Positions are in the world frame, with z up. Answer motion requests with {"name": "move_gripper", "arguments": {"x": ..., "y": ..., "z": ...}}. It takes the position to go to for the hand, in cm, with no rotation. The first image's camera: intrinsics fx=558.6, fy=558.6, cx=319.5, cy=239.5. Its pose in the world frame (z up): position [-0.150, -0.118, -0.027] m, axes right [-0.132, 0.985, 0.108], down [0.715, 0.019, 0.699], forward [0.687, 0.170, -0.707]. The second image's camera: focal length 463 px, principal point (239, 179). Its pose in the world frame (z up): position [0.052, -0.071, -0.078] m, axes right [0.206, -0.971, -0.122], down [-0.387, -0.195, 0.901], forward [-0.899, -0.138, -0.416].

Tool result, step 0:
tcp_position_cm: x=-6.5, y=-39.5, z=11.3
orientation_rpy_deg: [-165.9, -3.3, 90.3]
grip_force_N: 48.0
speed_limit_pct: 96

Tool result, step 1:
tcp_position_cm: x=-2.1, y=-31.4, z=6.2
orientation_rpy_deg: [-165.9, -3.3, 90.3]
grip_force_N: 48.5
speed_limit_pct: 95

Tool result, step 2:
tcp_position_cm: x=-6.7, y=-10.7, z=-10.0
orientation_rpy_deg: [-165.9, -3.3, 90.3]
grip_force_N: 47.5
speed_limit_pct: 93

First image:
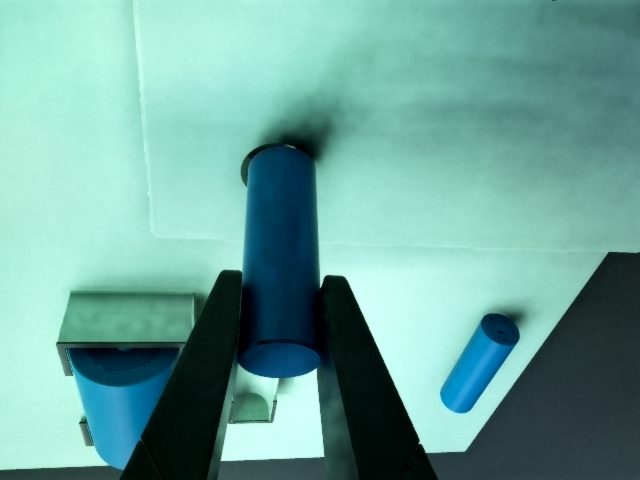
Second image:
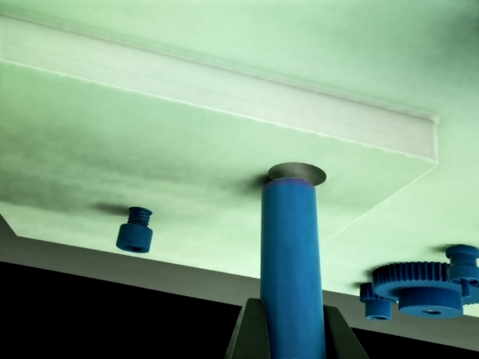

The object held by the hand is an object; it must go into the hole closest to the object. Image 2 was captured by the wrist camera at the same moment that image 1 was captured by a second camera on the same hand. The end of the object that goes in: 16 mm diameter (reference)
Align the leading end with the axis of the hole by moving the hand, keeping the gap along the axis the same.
{"name": "move_gripper", "arguments": {"x": -6.3, "y": -10.8, "z": -10.0}}
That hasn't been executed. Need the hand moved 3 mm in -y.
{"name": "move_gripper", "arguments": {"x": -6.7, "y": -11.0, "z": -10.0}}
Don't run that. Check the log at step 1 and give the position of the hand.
x=-2.1, y=-31.4, z=6.2
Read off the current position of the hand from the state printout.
x=-6.7, y=-10.7, z=-10.0
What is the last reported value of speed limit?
93%
